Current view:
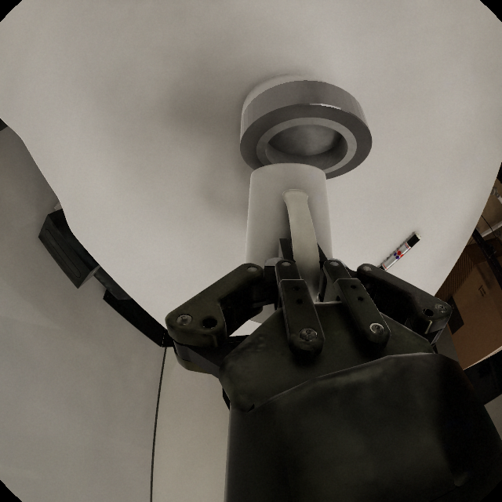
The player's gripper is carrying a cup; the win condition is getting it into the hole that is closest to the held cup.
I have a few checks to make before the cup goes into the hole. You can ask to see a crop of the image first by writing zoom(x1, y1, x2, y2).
zoom(190, 60, 380, 250)
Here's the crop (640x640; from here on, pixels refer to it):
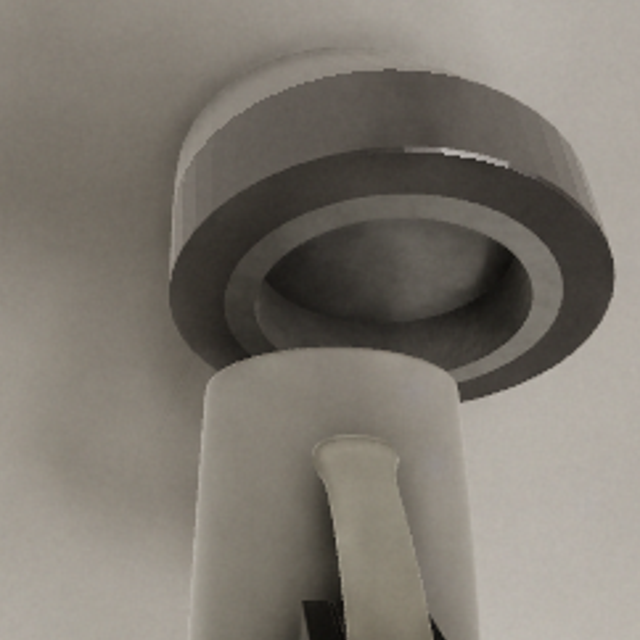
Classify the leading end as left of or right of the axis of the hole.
left
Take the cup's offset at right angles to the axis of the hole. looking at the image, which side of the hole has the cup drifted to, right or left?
left
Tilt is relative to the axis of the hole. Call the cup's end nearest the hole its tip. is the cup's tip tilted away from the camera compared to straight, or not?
no
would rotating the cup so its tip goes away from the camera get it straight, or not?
yes
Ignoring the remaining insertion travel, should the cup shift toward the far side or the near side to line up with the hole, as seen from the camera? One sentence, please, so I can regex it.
It should shift toward the near side.
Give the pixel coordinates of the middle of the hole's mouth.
(395, 309)
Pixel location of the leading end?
(331, 390)
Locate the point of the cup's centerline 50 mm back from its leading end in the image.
(334, 567)
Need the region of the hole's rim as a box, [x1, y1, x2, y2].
[255, 218, 532, 379]
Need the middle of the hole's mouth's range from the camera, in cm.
21.4 cm
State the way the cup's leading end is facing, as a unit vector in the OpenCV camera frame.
[0.01, -1.00, -0.01]
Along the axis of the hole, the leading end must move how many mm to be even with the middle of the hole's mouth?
12.1 mm
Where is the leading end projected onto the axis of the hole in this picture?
(399, 347)
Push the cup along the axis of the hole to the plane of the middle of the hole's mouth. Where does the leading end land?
(329, 354)
